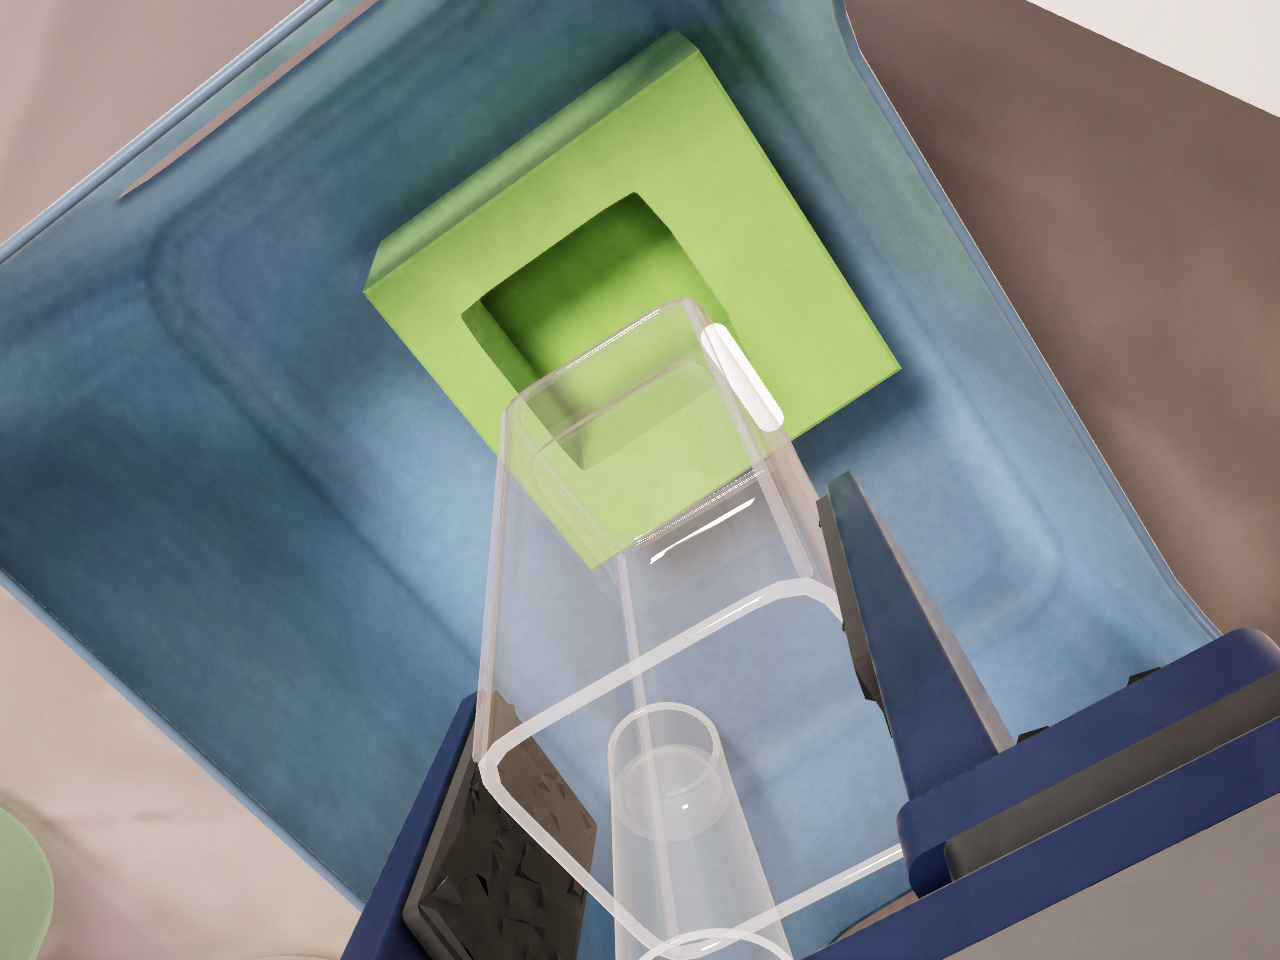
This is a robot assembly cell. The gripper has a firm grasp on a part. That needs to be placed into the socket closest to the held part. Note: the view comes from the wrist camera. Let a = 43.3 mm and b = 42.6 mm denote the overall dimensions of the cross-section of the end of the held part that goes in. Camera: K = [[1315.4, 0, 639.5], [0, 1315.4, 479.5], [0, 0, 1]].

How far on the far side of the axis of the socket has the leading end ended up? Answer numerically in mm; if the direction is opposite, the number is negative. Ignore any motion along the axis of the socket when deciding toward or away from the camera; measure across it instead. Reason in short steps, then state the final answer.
Leading end at [650, 428], socket at [609, 336]
Gap along the axis ≈ 33.5 mm
Pushed straight in, it lands at [634, 367]
Its miss has a component of 35.7 px away from the camera
Scale that way ≈ 4.64 px/mm
Offset = 35.7 / 4.64 = 7.7 mm
=> 7.7
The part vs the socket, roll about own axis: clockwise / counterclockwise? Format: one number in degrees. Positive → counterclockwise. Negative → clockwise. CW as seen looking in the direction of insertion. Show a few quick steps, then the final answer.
Across its leading end, its midline runs from [557, 485] to [746, 370]
Matched to the socket, that would run from [558, 486] to [745, 368]
So it's rolled about 1° clockwise
=> -1
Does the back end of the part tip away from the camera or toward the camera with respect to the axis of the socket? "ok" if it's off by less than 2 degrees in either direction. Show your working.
If it were straight, the part would be seen about 23° from end-on
It's seen about 30° from end-on
Its back end leans 30 - 23 = 7° away from the camera, so its leading end points toward the camera
=> Away
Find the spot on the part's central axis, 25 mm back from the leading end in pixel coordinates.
[667, 501]
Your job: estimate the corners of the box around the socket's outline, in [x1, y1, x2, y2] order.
[455, 184, 758, 475]
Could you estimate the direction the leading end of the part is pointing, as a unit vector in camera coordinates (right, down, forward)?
[-0.11, -0.52, 0.85]
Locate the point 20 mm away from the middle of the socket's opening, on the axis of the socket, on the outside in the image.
[617, 369]
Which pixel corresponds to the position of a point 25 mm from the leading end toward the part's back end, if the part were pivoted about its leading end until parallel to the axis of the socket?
[665, 485]
